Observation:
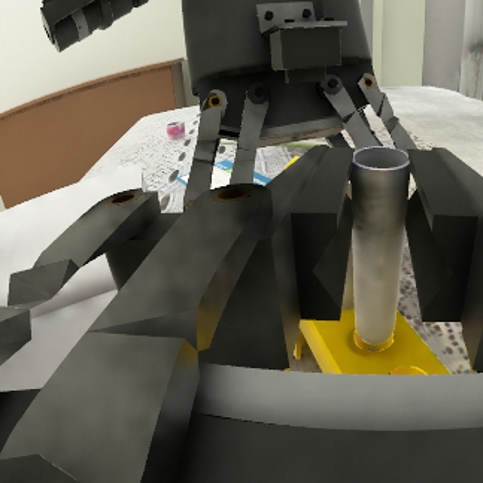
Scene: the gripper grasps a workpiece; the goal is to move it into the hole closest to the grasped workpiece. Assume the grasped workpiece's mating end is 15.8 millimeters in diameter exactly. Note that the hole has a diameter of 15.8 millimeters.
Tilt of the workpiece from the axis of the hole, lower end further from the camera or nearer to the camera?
further
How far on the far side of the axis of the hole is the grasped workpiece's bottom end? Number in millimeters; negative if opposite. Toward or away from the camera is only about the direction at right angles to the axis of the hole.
-0.5
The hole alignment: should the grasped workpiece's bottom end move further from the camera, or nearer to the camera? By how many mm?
further, 0.5 mm
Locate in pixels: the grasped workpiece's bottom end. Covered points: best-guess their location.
(374, 334)
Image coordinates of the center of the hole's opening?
(373, 335)
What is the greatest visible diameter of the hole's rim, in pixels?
39 px
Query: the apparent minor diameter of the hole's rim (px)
28 px
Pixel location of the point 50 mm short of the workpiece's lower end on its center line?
(378, 233)
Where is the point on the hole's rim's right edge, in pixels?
(393, 336)
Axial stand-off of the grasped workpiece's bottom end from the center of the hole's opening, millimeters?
1.4 mm
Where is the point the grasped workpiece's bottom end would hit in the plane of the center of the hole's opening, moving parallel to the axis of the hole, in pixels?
(374, 336)
